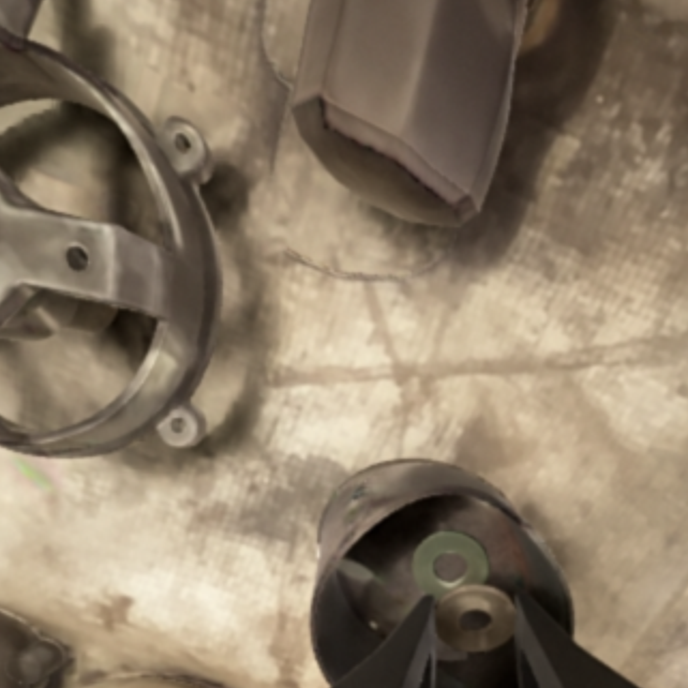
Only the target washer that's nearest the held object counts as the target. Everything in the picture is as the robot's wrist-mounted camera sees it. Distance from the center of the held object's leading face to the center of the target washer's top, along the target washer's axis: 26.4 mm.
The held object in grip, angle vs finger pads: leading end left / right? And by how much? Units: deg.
Can't tell exactly from this view: probably between 26° left and 43° right. I'd look again from closer, or from another side.
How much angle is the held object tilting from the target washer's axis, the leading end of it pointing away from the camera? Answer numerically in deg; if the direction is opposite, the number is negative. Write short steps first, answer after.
Leading end at x=475, y=617
10 mm back along its center line: x=476, y=645
If it were straight, that would be at x=475, y=639
The difference has a component of 7.1 px farther from the camera
At about 3.35 px/mm, that's 7.1 / 3.35 = 2.1 mm
Its tail end leans asin(2.1 / 10) = 12° that way, so its leading end points closer to the camera
=> -12
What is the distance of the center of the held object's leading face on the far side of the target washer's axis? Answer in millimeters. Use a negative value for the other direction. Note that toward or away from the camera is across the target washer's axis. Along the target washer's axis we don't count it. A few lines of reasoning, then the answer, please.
Leading end at x=475, y=617, target washer at x=450, y=568
Gap along the axis ≈ 26.4 mm
Pushed straight on, it lands at x=473, y=573
Its miss has a component of 4.8 px farther from the camera
Scale that way ≈ 2.68 px/mm
Offset = 4.8 / 2.68 = 1.8 mm
=> 1.8
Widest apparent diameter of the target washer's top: 78 px
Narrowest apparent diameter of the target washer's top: 71 px
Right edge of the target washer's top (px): x=490, y=569
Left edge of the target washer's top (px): x=411, y=567
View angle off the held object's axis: 45°
